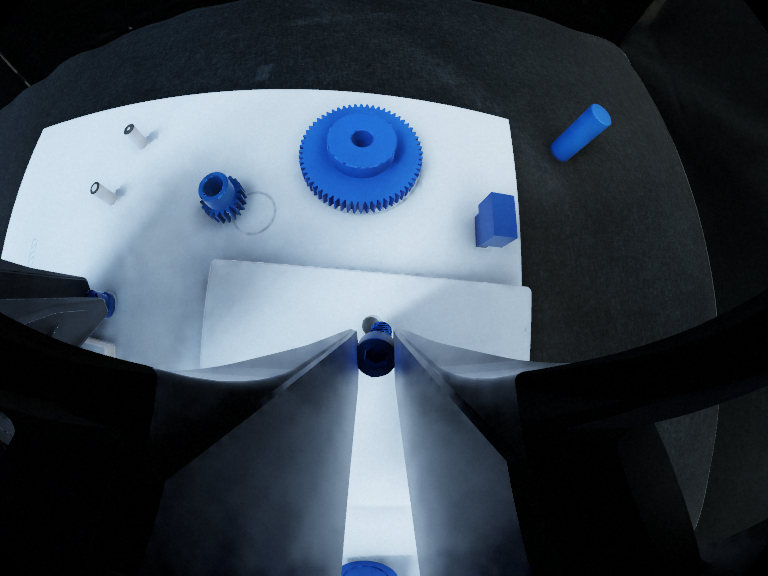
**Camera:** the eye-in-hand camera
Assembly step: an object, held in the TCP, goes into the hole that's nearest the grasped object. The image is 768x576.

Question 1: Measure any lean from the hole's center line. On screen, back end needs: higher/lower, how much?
Higher, 17.6°

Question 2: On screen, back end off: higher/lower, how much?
Lower, 17.6°

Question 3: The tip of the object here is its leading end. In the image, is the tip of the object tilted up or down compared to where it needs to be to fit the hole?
up

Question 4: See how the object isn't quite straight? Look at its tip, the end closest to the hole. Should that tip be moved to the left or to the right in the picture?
Left

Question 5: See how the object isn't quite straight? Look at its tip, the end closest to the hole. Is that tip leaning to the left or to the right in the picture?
Right

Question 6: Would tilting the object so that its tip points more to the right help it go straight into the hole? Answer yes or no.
no

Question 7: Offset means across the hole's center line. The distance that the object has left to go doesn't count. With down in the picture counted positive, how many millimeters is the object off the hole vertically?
2.4 mm

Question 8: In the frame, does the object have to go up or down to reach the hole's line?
It has to go up in the frame.

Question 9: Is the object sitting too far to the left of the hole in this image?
No
